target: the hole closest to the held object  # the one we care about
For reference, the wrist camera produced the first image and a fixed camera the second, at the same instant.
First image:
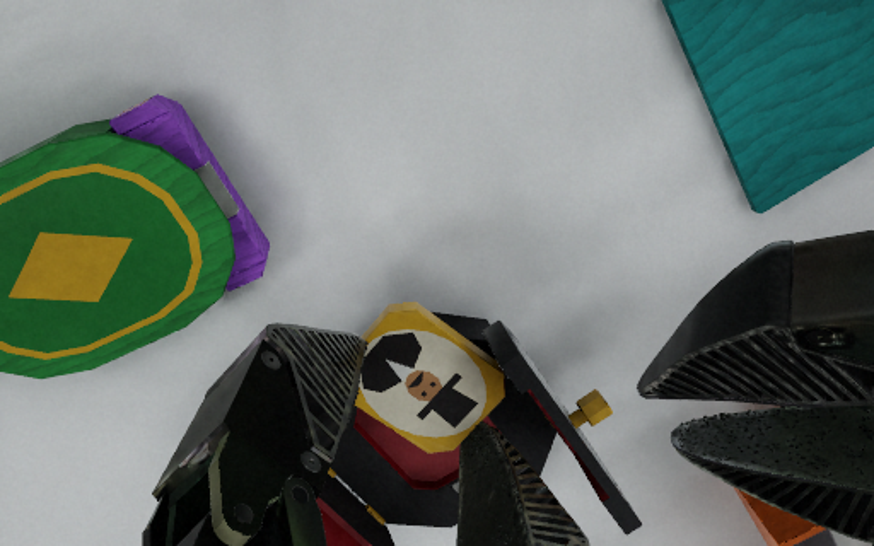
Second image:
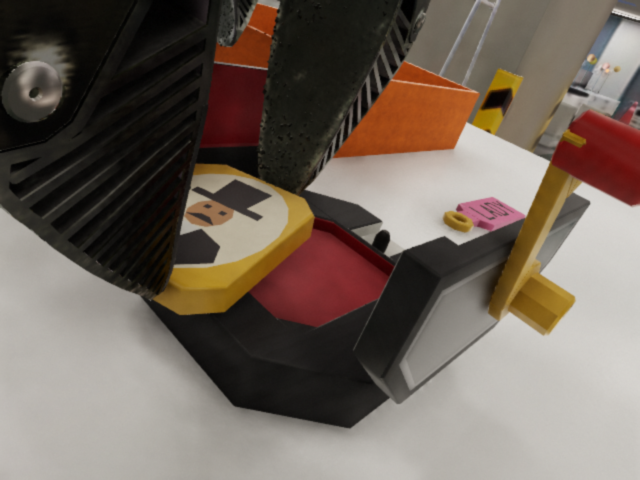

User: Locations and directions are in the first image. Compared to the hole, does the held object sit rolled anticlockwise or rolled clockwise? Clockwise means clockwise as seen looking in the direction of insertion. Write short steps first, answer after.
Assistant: Across its leading end, its midline runs from (363, 333) to (476, 412)
Matched to the hole, that would run from (379, 319) to (460, 425)
So it's rolled about 17° anticlockwise
Answer: Anticlockwise
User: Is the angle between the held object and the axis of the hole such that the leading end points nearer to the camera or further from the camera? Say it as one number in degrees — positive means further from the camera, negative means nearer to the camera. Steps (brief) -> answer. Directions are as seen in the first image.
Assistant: If it were straight, the held object would be seen about 37° from end-on
It's seen about 29° from end-on
Its tail end leans 37 - 29 = 8° nearer to the camera, so its leading end points further from the camera
Answer: 8
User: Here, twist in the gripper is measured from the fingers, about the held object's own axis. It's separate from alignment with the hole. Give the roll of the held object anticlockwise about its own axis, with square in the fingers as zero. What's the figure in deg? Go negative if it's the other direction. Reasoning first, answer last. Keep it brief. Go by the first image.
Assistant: Across its leading end, its midline runs from (363, 333) to (476, 412)
Square in the fingers, that would run from (363, 332) to (475, 413)
So it's rolled about 1° anticlockwise
Answer: 1
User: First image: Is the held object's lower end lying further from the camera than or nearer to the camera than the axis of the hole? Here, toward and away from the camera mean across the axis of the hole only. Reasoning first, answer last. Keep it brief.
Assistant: The first image: leading end at (421, 374), hole at (430, 433)
The second image: leading end at (206, 238), hole at (311, 259)
Let g be the gap along the axis, d the offset away from the first image's camera, and s the offset to the right in the first image
s ≈ 0.0 mm
In the first image it looks -19.0 mm out along the axis: 0.67 g + 0.74 d = -19.0
In the second image it looks -25.5 mm across the axis (right is positive): 0.87 d - 0.5 s = -25.5
Solving: g = 4.0 mm, d = -29.3 mm
Answer: Nearer
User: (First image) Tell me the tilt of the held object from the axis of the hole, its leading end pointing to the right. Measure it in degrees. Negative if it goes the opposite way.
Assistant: 2
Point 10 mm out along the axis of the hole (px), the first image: (434, 453)
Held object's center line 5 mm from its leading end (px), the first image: (422, 382)
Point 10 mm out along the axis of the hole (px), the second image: (322, 228)
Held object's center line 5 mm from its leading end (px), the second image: (208, 220)
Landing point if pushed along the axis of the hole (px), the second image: (203, 252)
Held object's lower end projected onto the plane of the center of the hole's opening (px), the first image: (420, 366)
